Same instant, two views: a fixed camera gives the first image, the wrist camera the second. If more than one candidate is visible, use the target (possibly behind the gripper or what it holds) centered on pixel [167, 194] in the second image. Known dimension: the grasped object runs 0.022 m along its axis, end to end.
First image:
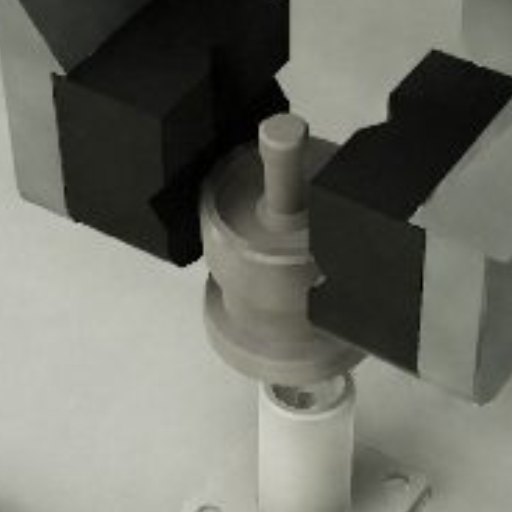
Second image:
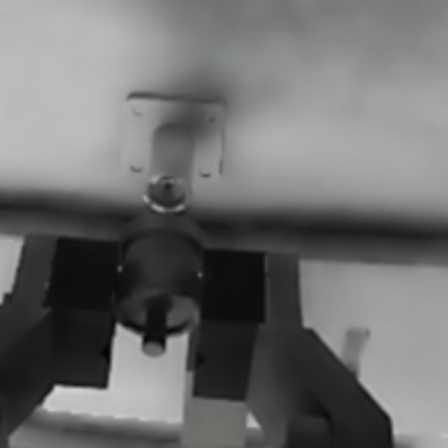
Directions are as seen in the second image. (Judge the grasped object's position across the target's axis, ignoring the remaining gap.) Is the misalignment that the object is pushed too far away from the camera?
Yes
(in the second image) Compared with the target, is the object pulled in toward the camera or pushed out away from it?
Pushed out
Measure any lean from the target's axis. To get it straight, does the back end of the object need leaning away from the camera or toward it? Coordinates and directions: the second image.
Toward the camera
